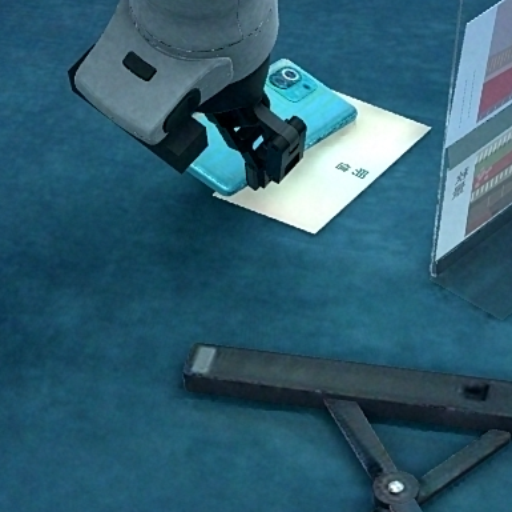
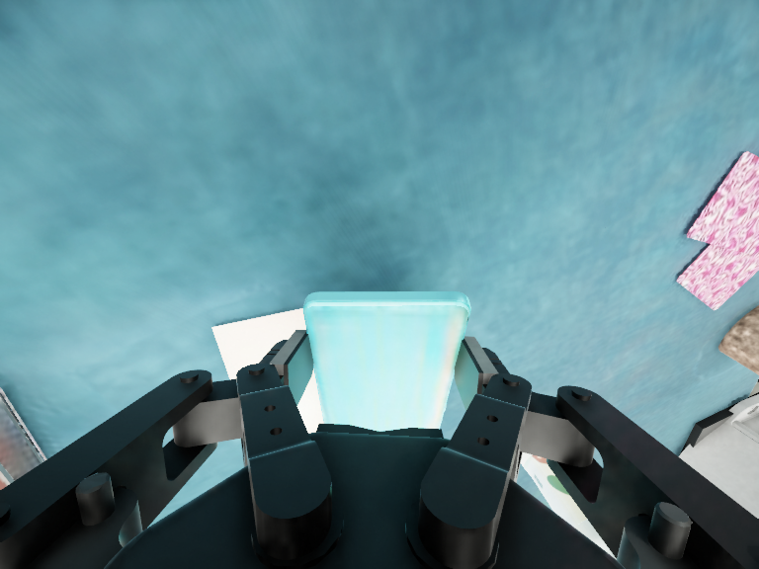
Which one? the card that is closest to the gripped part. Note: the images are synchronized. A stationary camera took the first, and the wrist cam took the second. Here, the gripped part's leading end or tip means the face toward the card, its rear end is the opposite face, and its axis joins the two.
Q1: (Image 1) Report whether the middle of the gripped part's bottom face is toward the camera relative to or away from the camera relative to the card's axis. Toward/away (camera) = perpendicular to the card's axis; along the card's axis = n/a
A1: Away

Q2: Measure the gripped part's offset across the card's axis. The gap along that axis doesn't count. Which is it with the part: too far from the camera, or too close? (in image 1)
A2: Too far from the camera, 1.9 mm.

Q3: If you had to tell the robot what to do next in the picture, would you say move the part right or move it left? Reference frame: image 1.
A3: I'd say move it right.

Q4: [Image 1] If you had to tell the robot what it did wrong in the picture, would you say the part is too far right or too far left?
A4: I'd say it's too far left.

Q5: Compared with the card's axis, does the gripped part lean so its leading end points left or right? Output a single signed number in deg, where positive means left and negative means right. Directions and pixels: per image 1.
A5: 21

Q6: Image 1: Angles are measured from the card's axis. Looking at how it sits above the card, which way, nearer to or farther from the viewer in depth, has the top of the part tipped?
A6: Toward the viewer

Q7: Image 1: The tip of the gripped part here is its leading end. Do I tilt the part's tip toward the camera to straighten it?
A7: Yes.
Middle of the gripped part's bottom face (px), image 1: [257, 131]
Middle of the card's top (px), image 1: [320, 159]
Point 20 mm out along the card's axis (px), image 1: [319, 136]
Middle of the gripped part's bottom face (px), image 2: [379, 391]
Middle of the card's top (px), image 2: [317, 398]
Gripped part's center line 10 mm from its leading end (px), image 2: [379, 409]
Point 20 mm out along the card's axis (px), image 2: [321, 425]
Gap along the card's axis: 27.0 mm
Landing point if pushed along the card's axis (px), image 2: [367, 358]
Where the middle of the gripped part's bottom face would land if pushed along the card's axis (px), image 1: [260, 162]

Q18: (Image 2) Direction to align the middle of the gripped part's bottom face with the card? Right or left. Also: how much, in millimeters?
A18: Left, 36.4 mm

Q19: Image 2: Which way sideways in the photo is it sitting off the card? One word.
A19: right
